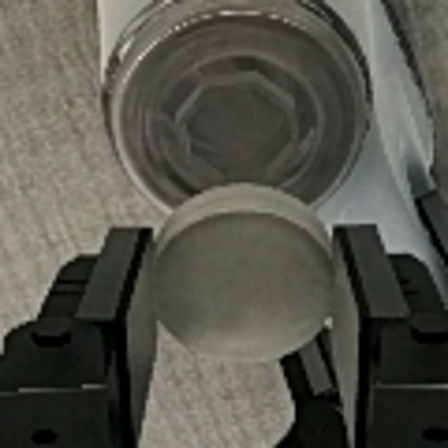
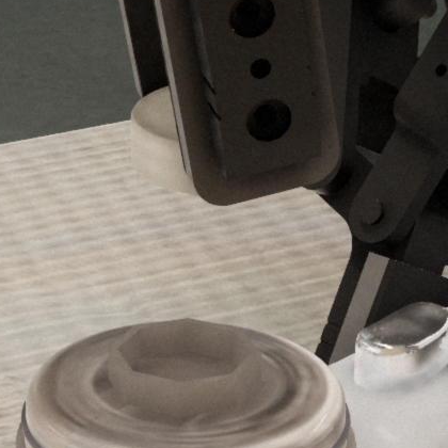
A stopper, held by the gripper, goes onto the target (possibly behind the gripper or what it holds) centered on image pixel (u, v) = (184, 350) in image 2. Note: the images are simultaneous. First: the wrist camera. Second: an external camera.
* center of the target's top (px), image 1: (238,139)
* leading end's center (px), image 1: (243,263)
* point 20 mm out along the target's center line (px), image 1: (240,189)
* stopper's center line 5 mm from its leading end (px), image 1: (243,280)
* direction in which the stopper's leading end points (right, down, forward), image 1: [-0.01, -0.40, 0.92]
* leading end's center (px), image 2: (228,158)
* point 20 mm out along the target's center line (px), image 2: (184,239)
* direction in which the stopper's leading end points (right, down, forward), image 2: [0.06, 0.89, 0.44]
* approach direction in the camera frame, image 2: [0.06, 0.90, 0.43]
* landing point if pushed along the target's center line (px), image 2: (225,346)
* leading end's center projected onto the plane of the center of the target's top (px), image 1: (239,171)
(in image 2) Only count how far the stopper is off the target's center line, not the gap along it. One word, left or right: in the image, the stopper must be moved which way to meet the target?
left
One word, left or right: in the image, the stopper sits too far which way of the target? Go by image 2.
right
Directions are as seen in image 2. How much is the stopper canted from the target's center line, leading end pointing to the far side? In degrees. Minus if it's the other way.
1
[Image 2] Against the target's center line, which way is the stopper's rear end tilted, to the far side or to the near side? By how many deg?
1° to the near side
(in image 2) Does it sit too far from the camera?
Yes.
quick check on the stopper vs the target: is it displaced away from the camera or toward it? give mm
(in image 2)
away from the camera, 1.7 mm
